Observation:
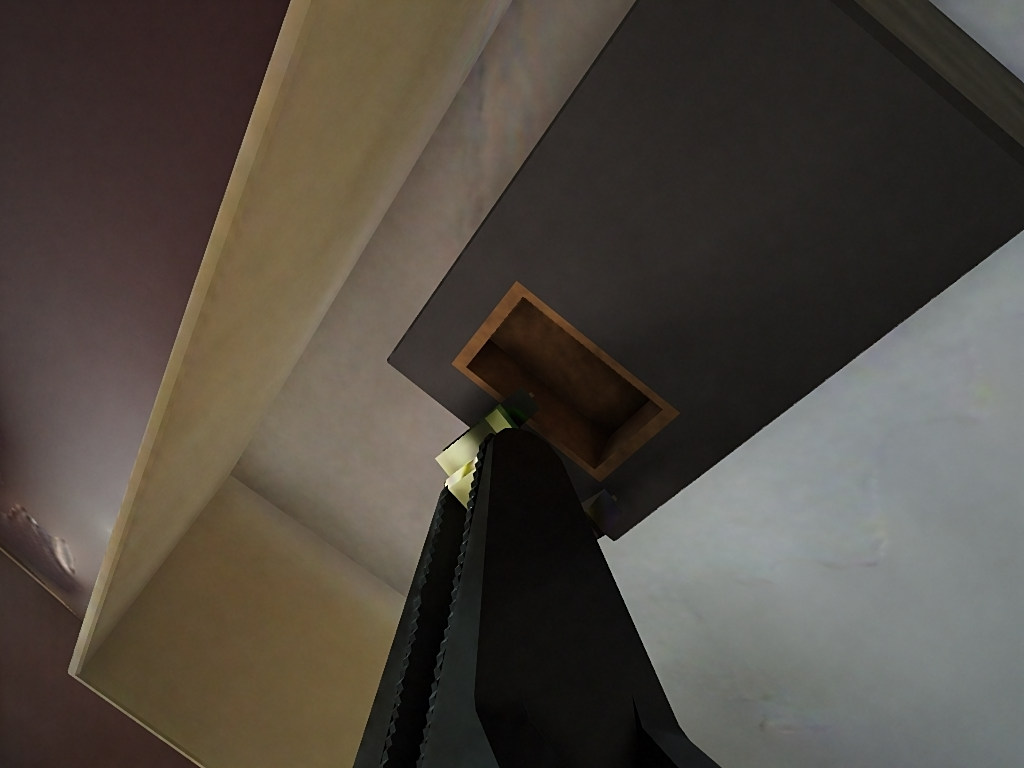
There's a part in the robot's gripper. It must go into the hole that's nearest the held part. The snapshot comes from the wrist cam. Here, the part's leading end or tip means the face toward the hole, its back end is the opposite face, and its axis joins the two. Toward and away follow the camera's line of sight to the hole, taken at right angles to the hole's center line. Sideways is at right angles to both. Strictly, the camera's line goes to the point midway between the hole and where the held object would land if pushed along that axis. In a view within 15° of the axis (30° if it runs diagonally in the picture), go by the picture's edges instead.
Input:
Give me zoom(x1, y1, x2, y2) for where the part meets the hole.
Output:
zoom(360, 180, 880, 700)
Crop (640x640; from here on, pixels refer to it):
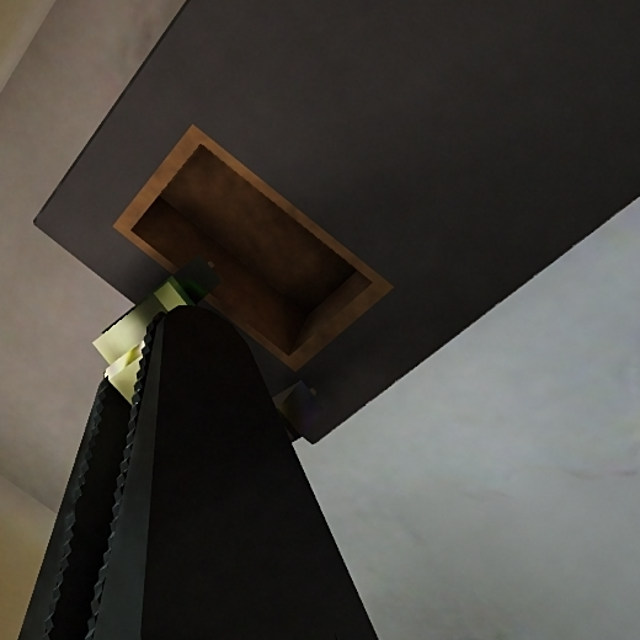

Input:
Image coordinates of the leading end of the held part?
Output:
(232, 347)

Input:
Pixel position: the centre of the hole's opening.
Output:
(247, 255)

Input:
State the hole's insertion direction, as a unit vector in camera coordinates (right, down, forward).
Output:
[0.36, -0.53, 0.76]

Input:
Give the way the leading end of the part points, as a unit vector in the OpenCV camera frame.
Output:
[0.51, -0.39, 0.77]

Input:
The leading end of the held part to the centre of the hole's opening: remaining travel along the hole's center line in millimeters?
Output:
2 mm

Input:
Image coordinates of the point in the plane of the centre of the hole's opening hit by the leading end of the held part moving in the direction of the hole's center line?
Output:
(238, 336)

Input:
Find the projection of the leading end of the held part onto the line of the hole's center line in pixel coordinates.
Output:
(241, 265)

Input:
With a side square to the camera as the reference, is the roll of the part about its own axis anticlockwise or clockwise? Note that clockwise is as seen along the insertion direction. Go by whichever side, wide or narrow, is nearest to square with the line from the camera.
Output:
clockwise

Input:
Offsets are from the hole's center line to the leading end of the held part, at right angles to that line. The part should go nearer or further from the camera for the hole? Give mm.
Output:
Nearer, 8 mm.

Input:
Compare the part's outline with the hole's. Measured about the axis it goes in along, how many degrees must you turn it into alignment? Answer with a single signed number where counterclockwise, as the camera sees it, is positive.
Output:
+7 degrees

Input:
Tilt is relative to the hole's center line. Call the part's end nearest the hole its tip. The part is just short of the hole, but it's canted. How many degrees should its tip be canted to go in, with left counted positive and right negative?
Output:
+11°

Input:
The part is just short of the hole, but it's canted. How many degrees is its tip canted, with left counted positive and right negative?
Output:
-11°

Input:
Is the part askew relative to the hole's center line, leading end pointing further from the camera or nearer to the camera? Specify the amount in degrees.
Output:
3° further

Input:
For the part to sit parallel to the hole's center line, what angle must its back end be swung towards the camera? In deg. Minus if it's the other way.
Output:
-3
